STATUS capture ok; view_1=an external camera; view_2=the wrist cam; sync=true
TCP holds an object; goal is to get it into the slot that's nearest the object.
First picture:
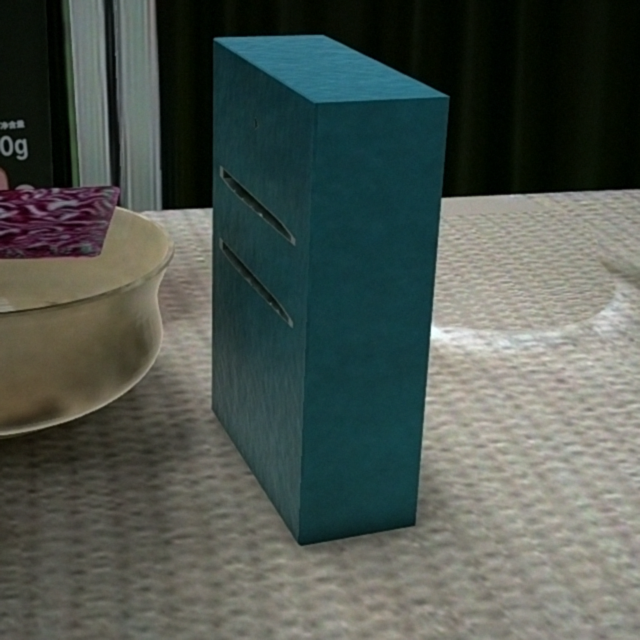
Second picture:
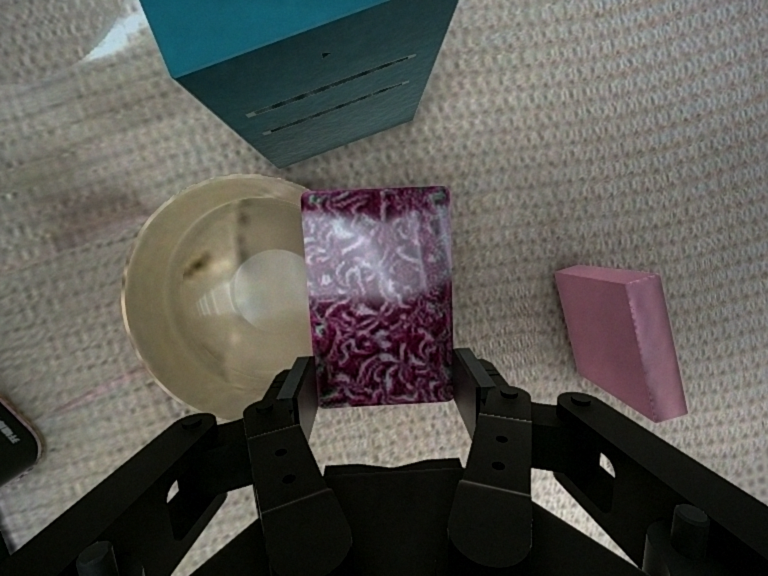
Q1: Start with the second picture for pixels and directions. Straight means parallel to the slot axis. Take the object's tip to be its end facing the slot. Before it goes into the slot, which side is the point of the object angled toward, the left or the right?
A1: It's angled toward the right.
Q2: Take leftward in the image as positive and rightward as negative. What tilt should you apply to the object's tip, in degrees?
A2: 17°
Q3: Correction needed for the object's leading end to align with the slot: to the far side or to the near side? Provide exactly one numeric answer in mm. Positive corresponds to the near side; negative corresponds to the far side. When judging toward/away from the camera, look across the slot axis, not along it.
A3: 0.4
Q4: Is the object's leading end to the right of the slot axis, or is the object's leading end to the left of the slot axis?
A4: right
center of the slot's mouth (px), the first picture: [254, 204]
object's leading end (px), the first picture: [111, 219]
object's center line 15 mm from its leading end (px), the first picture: [52, 219]
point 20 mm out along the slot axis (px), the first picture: [183, 210]
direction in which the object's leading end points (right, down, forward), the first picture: [1.00, -0.01, 0.06]
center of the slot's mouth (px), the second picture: [331, 85]
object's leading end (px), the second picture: [375, 188]
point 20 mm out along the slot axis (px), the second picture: [351, 139]
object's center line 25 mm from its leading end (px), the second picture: [378, 254]
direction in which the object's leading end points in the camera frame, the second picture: [-0.05, -0.99, -0.14]
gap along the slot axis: 39.8 mm
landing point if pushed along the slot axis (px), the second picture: [337, 83]
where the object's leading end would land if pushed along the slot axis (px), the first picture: [257, 208]
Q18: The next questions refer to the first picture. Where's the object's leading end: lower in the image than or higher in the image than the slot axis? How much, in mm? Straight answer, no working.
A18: 1.0 mm lower
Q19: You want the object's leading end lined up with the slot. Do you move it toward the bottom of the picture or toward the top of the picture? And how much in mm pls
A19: 1.0 mm up
